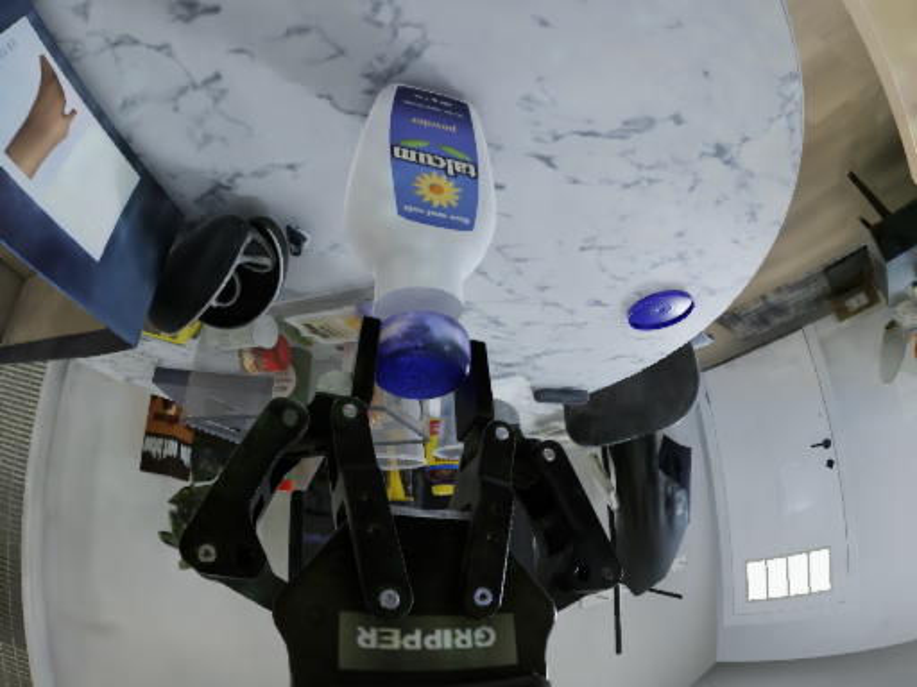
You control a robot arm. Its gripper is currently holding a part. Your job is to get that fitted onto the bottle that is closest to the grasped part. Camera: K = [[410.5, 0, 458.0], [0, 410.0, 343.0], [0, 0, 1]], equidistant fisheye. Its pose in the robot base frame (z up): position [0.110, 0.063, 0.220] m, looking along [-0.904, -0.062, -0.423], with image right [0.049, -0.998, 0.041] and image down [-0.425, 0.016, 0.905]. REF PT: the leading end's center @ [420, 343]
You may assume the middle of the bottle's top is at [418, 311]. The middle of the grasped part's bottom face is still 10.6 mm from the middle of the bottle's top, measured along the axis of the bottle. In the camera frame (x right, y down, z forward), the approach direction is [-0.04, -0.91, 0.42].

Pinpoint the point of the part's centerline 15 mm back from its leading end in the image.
[419, 373]
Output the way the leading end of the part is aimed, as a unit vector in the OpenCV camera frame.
[-0.04, -0.78, 0.62]
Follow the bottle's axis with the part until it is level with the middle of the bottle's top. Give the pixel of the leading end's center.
[420, 320]
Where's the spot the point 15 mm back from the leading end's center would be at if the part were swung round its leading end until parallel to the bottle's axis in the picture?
[420, 378]
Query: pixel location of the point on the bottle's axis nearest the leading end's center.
[418, 335]
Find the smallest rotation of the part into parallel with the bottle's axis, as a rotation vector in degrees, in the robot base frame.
[1, -14, 0]
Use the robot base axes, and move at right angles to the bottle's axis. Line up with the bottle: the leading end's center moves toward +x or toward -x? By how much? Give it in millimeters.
+x, 7.4 mm
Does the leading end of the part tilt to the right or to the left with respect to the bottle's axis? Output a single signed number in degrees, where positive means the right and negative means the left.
1
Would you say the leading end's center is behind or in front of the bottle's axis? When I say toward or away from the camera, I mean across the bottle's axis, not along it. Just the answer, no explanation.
Behind
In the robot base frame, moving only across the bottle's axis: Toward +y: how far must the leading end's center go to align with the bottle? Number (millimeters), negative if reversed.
0.5
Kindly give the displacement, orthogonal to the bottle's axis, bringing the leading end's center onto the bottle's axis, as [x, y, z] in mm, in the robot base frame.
[7.4, 0.5, 0.0]
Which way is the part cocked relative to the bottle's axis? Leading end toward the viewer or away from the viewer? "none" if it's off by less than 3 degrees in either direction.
Away
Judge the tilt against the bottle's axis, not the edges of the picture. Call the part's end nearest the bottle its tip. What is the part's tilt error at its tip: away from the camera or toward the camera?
The tip is off by 14° away from the camera.
